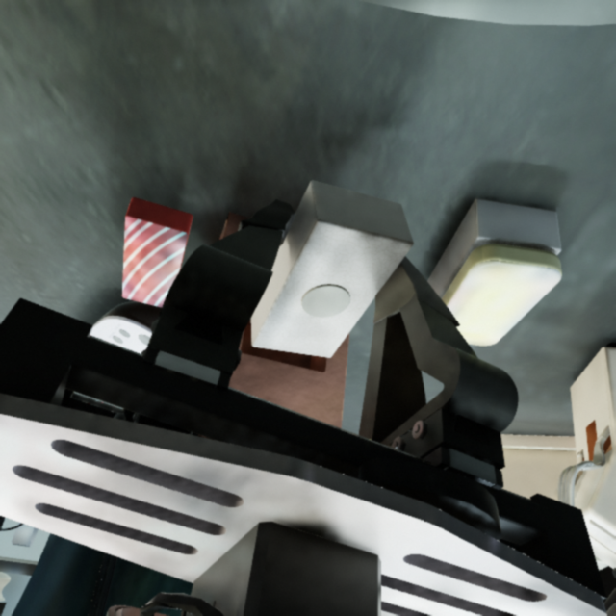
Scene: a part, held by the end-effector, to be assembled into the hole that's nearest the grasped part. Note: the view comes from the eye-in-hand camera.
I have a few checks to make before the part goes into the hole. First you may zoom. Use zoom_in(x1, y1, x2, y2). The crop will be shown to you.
zoom_in(150, 170, 410, 430)
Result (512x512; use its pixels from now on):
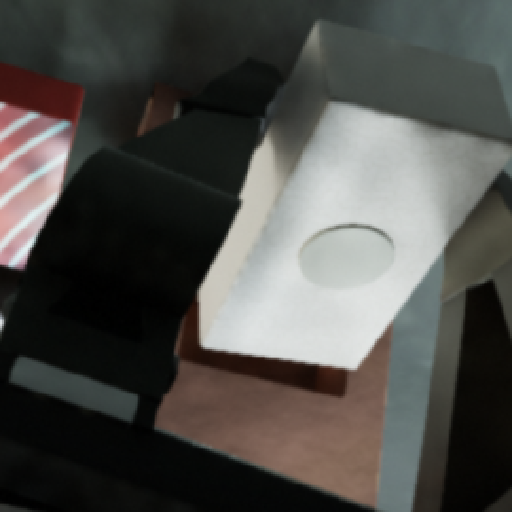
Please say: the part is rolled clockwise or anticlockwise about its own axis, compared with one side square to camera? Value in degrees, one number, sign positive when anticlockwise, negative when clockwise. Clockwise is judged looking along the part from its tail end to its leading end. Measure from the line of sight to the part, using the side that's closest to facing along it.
28.3
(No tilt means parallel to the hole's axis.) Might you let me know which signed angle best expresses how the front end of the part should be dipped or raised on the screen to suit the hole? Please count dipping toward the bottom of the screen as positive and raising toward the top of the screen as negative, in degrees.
-14.5°
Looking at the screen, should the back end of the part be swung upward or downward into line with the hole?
downward
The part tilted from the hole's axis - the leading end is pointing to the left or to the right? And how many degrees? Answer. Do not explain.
2.9° left
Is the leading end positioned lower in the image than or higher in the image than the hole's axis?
lower
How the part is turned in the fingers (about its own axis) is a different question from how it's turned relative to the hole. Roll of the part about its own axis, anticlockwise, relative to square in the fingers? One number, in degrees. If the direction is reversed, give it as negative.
13.0
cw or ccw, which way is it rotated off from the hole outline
ccw
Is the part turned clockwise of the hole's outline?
No.
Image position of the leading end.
(276, 320)
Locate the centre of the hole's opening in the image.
(270, 329)
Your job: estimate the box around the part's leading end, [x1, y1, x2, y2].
[196, 269, 356, 372]
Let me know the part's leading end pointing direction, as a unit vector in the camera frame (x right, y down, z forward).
[-0.37, 0.61, 0.70]
